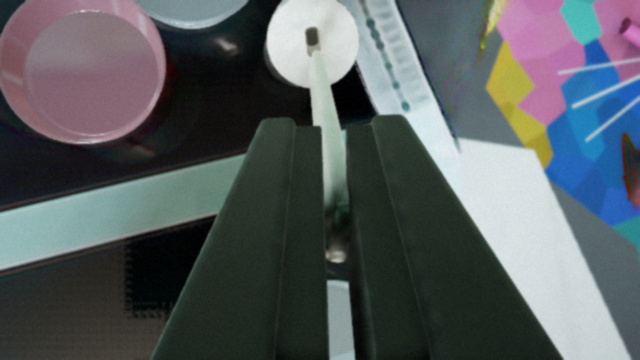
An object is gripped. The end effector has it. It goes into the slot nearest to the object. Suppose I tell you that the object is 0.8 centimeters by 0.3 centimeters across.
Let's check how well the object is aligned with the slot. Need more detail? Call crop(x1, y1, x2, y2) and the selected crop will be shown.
crop(270, 10, 370, 110)
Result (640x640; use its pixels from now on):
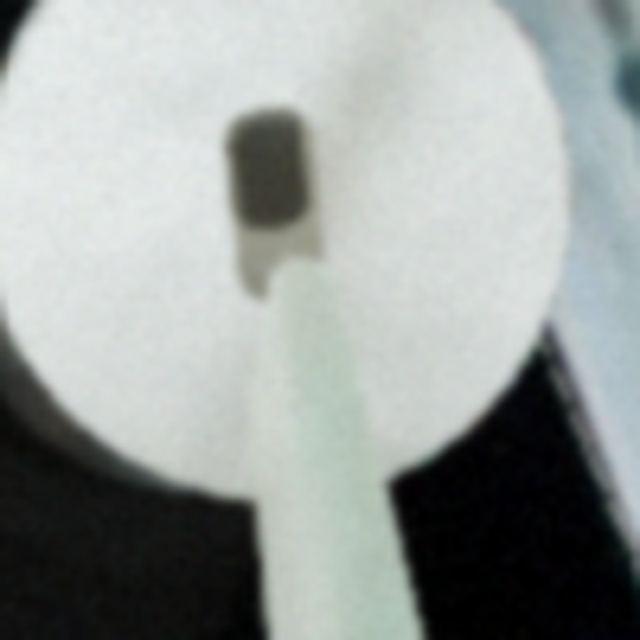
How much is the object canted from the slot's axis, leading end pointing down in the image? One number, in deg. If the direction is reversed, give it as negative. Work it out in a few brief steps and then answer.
Leading end at [292, 350]
30 mm back along its center line: [315, 494]
If it were straight, that would be at [315, 477]
The difference has a component of 17.0 px down in the image
At about 27.19 px/mm, that's 17.0 / 27.19 = 0.6 mm
Its back end leans asin(0.6 / 30) = 1° that way, so its leading end points up in the image
Answer: -1
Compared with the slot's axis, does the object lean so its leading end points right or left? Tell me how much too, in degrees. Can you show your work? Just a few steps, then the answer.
Leading end at [292, 350]
30 mm back along its center line: [315, 494]
If it were straight, that would be at [315, 477]
The difference has a component of 0.1 px left
At about 27.33 px/mm, that's 0.1 / 27.33 = 0.0 mm
Its back end leans asin(0.0 / 30) = 0° that way
Answer: 0 deg
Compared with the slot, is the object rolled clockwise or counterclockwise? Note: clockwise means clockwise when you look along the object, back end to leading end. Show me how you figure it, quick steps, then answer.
Across its leading end, its midline runs from [259, 344] to [326, 356]
Matched to the slot, that would run from [258, 354] to [326, 346]
So it's rolled about 16° clockwise
Answer: clockwise
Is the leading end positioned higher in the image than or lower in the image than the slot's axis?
lower
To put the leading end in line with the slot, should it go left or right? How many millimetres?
left, 0.2 mm
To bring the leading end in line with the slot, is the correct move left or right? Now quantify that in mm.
left, 0.2 mm
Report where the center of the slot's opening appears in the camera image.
[275, 205]
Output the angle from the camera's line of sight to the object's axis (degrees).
10 deg
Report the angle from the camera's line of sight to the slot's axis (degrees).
7 deg
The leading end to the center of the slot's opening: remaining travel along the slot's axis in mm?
Can't tell exactly when looking along the axis: about 15 to 35 mm. A look from the side would settle it.
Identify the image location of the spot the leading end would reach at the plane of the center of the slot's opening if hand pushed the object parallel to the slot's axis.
[279, 274]
